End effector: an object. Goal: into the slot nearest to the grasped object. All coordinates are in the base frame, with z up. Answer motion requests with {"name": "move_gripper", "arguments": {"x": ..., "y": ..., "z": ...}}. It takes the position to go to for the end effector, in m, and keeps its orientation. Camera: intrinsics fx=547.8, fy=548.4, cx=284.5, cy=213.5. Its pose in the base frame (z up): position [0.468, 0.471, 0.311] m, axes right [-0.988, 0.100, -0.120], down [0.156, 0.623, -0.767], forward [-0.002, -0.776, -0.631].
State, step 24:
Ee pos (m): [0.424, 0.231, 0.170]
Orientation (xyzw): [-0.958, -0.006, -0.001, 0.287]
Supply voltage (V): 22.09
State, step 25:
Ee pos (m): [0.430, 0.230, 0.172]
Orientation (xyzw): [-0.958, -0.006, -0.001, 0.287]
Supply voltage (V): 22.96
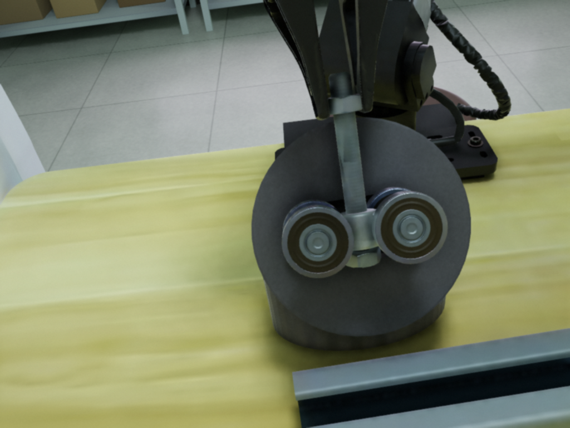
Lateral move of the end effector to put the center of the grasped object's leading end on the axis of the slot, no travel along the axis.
{"name": "move_gripper", "arguments": {"x": 0.426, "y": 0.232, "z": 0.169}}
